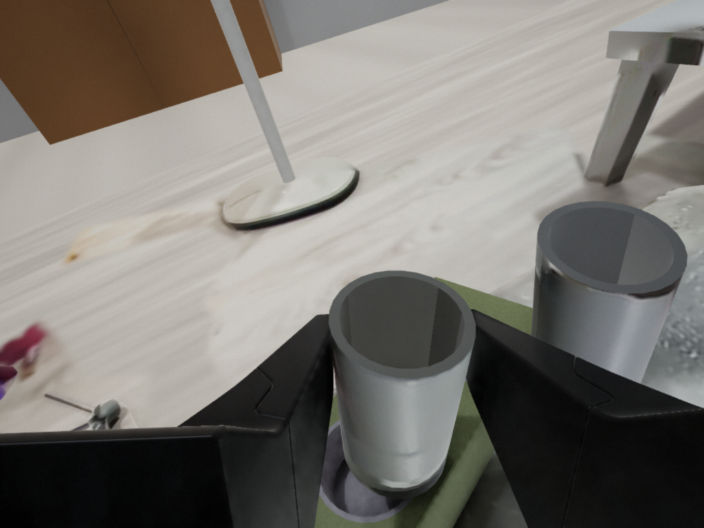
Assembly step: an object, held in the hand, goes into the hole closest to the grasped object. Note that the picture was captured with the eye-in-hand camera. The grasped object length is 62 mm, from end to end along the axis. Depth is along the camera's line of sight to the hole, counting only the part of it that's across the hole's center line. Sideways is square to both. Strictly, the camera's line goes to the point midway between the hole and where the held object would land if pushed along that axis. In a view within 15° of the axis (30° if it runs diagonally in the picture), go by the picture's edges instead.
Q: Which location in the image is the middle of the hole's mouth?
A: (366, 460)
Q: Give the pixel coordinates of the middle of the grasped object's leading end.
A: (393, 444)
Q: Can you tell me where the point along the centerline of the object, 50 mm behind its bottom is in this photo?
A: (398, 350)
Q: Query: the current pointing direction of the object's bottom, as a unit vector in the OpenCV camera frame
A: [0.04, 0.76, 0.65]
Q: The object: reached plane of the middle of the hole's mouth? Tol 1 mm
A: no
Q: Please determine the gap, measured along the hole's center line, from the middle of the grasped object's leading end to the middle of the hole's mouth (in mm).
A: 8.1 mm
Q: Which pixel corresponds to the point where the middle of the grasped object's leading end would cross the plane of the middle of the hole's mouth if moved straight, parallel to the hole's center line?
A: (397, 456)
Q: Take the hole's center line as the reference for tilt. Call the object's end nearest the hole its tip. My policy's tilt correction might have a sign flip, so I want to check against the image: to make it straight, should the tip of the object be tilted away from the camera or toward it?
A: The tip should be tilted toward the camera.
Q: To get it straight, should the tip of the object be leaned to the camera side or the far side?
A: Lean it 5° to the camera side.
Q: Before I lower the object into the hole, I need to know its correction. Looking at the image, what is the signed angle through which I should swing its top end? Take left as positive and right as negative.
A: 11°
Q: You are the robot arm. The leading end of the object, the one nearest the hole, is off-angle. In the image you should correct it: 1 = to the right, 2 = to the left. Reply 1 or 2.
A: 1
